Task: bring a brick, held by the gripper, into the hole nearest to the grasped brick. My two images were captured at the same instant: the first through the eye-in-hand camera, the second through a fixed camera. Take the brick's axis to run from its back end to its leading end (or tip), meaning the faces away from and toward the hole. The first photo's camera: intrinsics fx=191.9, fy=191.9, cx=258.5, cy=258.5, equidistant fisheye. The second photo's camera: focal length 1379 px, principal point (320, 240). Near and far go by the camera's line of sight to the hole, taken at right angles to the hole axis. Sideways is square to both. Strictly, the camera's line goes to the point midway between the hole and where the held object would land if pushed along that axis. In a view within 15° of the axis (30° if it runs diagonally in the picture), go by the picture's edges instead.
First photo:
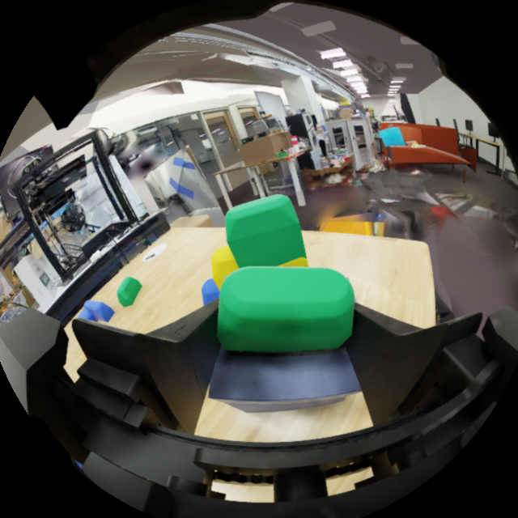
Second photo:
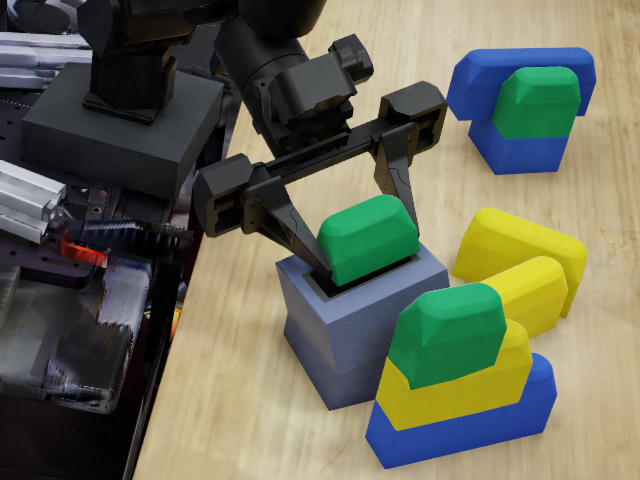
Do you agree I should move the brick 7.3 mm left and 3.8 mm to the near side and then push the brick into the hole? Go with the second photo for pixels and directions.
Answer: Yes. It's already straight, so go ahead.
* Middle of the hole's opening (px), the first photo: (295, 326)
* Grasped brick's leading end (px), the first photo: (282, 325)
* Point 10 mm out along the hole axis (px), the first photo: (297, 318)
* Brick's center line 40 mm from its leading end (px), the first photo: (291, 284)
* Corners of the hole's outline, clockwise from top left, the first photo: (241, 303), (339, 302), (349, 347), (238, 351)
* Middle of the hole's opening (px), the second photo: (360, 267)
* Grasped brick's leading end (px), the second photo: (369, 257)
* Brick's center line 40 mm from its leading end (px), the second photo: (360, 210)
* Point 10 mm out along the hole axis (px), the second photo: (358, 255)
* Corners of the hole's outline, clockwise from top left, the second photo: (308, 273), (390, 237), (413, 260), (329, 298)
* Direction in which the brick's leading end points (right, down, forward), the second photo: [0.18, 0.80, 0.58]
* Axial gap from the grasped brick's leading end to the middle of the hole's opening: 3.6 mm
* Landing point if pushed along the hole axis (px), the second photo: (370, 261)
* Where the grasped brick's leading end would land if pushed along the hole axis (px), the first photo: (281, 328)
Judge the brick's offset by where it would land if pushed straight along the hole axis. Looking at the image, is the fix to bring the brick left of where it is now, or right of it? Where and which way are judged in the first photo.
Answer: The fix is to bring it right.
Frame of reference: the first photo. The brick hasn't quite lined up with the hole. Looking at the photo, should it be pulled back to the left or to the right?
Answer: It should be pulled back to the right.
